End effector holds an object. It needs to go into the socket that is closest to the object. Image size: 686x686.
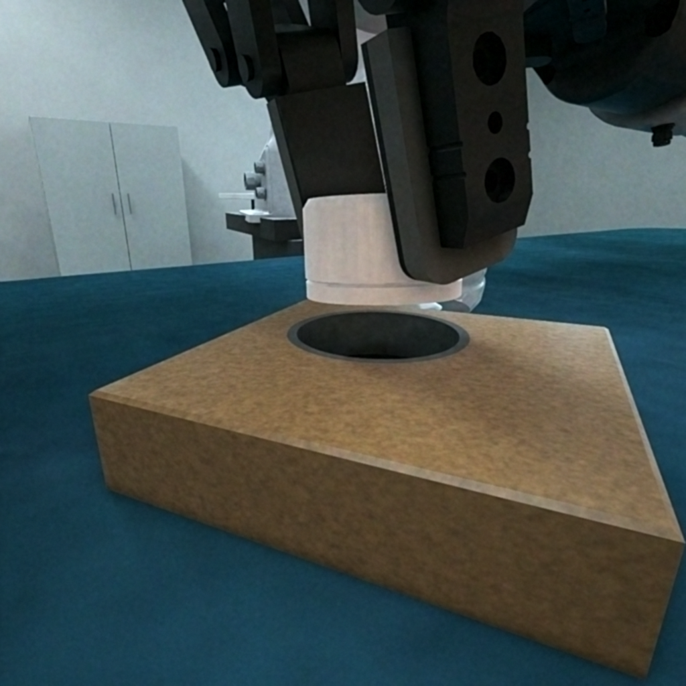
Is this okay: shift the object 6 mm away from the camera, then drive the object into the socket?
No. Swing the object's top 3.2 degrees towards the camera, pivoting on its bottom. Then make that move, and guide it straight in.

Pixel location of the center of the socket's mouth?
[377, 331]

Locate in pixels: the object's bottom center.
[382, 296]

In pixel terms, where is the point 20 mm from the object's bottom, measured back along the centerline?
[382, 198]

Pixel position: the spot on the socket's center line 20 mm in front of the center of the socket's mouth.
[379, 245]

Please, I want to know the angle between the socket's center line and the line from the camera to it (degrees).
73.0 degrees

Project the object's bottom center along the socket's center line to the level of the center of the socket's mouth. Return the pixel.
[381, 340]

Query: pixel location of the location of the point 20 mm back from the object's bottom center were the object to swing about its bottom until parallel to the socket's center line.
[385, 198]
